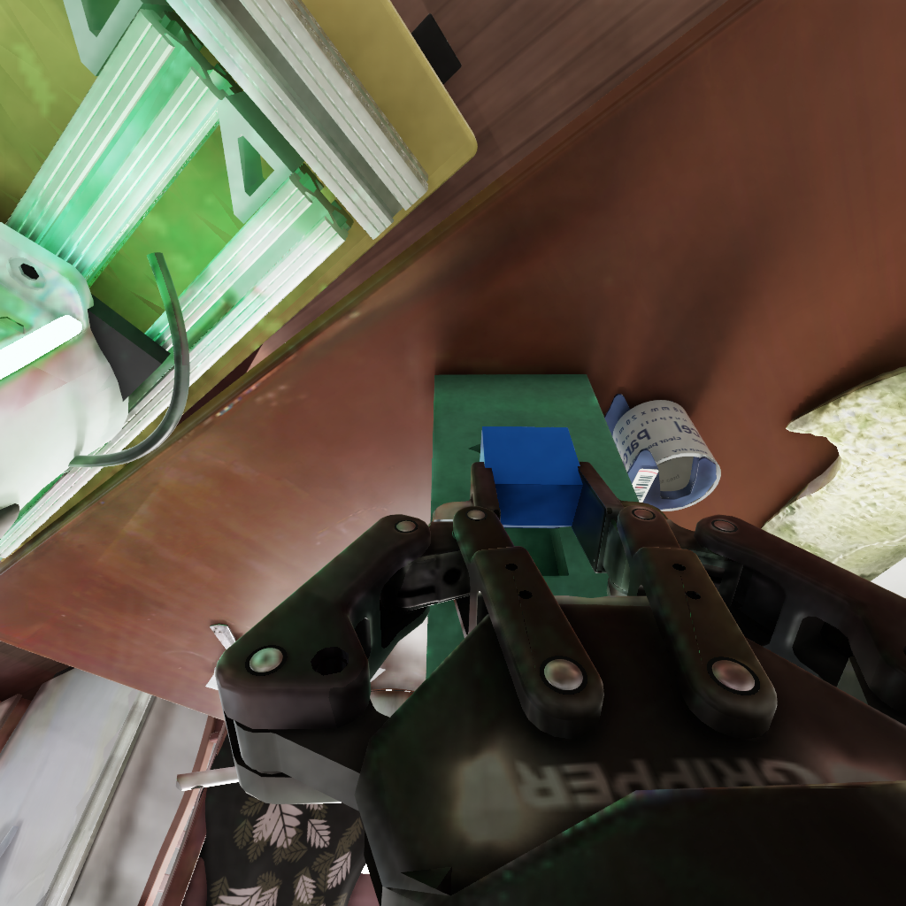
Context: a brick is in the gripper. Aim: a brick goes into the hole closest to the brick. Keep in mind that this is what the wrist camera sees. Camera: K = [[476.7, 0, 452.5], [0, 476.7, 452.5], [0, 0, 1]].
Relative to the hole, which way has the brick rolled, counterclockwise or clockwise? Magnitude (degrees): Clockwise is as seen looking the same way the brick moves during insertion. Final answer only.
clockwise, 1 deg
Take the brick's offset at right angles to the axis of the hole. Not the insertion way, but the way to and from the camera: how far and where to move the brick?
3.8 mm farther from the camera
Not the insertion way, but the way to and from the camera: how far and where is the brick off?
3.8 mm too close to the camera
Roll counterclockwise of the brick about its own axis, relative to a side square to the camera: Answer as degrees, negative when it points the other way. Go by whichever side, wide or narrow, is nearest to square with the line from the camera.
12
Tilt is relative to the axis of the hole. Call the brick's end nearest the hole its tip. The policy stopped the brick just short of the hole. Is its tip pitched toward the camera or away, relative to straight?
Its tip is pitched toward the camera.
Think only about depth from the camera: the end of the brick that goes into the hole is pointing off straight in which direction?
Toward the camera
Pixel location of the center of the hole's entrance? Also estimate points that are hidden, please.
(516, 538)
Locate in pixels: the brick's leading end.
(522, 502)
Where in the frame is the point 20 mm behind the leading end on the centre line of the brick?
(528, 461)
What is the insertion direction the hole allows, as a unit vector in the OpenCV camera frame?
[0.00, 0.75, 0.66]
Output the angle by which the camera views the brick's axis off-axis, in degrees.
46 deg
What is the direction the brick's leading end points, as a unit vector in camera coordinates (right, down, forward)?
[-0.01, 0.78, 0.62]
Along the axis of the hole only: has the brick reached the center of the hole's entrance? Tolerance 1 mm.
no
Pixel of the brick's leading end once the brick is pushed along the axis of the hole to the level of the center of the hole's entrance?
(516, 545)
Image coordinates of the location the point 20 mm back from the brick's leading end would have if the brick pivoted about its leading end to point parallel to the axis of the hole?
(528, 463)
